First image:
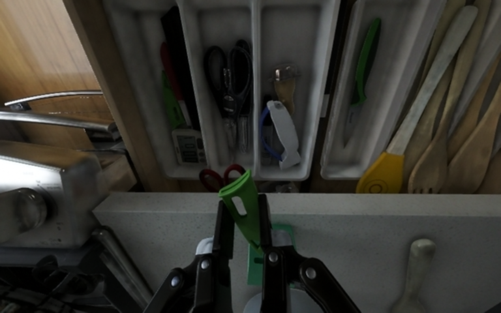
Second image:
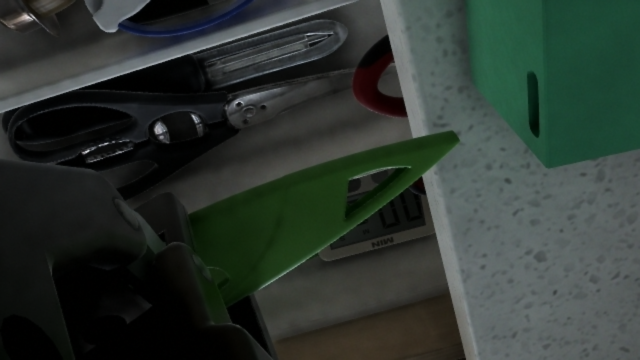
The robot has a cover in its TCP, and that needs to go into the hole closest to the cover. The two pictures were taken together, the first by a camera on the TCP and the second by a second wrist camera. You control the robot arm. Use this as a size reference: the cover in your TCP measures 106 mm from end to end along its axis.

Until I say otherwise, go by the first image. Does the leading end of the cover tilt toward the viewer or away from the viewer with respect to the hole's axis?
away
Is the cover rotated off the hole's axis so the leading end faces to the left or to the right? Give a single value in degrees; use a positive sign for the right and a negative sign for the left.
13
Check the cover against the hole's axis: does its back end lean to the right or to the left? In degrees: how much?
13° left
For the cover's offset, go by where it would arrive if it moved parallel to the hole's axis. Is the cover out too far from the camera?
No
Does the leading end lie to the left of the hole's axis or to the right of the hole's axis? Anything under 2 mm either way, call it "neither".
neither
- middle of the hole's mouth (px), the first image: (261, 260)
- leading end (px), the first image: (260, 253)
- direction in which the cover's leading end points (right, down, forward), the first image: [0.19, 0.83, 0.53]
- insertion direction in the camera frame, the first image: [-0.05, 0.87, 0.49]
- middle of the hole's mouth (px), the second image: (533, 104)
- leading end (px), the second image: (456, 135)
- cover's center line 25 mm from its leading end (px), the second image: (353, 186)
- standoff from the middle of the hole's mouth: 18.3 mm
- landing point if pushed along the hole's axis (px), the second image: (539, 117)
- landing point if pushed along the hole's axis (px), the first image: (259, 263)
